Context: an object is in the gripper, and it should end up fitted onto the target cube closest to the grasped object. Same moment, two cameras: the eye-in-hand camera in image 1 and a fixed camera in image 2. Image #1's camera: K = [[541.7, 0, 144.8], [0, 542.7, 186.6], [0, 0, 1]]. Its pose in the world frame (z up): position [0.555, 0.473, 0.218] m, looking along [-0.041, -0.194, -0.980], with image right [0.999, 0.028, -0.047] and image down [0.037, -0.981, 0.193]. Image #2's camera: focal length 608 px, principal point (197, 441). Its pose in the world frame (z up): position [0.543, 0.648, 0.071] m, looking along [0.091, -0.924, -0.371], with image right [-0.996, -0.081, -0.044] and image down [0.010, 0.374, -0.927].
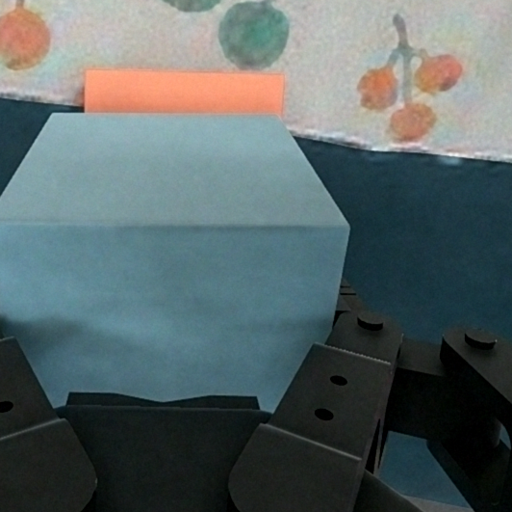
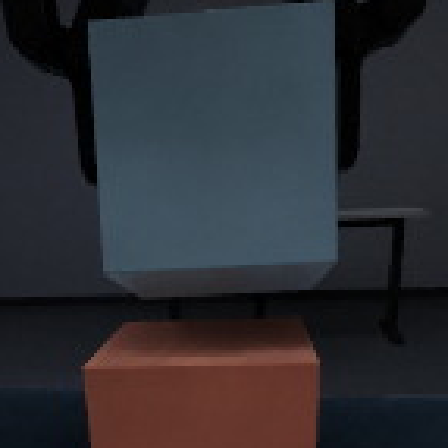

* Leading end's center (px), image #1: (163, 213)
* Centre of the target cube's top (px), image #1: (180, 170)
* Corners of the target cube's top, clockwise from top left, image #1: (83, 67), (287, 72), (272, 267), (82, 259)
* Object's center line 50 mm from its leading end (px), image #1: (162, 309)
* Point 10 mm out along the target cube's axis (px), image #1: (181, 174)
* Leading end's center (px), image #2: (222, 283)
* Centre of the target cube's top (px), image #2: (206, 337)
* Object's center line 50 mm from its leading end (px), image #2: (217, 132)
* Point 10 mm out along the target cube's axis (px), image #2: (205, 308)
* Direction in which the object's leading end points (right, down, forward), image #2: [0.04, 0.99, 0.13]
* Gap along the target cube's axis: 16 mm
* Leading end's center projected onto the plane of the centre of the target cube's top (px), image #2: (223, 330)
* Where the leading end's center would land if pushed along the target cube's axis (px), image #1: (163, 202)
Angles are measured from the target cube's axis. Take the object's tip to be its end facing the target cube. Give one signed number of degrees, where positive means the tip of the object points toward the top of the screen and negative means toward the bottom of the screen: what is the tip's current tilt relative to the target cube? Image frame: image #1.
14
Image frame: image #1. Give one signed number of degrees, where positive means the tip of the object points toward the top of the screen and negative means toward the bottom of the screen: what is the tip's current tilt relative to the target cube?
14
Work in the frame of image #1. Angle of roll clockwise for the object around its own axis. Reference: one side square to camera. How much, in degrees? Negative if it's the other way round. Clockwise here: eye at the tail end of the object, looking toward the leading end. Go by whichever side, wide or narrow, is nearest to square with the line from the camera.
0
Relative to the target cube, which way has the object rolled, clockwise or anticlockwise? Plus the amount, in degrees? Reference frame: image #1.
Anticlockwise, 1°
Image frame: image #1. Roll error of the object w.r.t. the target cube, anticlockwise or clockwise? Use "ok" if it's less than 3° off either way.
ok
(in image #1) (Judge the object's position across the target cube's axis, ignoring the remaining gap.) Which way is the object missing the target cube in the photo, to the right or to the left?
It's missing it to the left.
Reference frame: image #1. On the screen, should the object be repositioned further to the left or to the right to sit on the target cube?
It should be repositioned further to the right.
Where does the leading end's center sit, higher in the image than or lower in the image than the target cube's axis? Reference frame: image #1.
Lower
